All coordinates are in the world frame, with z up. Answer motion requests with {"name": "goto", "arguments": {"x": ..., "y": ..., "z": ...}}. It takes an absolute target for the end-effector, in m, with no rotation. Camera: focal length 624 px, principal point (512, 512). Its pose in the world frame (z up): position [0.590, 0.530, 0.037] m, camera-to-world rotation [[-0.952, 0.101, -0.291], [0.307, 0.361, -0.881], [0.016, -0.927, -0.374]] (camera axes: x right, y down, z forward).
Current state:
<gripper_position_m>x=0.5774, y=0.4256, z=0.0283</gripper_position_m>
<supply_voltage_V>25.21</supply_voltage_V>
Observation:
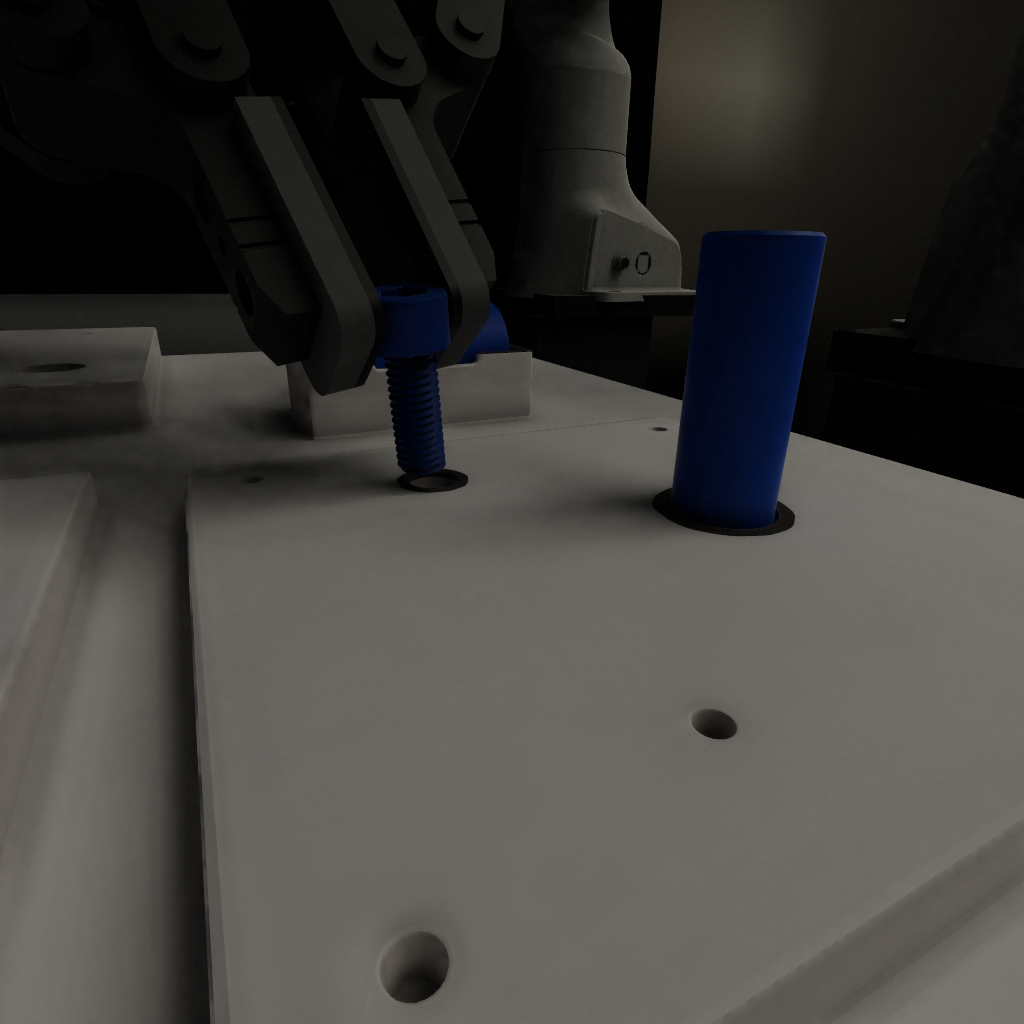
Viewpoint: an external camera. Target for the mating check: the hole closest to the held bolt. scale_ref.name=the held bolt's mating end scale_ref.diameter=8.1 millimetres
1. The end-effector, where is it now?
x=0.5774, y=0.4256, z=0.0283
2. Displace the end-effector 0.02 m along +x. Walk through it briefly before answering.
Now at x=0.5774, y=0.4256, z=0.0283
Move by x=0.0200, y=0.0000, z=0.0000
x: 0.5774 + 0.0200 = 0.5974
y: 0.4256 + 0.0000 = 0.4256
z: 0.0283 + 0.0000 = 0.0283
=> {"name": "goto", "arguments": {"x": 0.5974, "y": 0.4256, "z": 0.0283}}
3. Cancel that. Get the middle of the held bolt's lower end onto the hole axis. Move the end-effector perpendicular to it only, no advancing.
{"name": "goto", "arguments": {"x": 0.5751, "y": 0.4231, "z": 0.0283}}
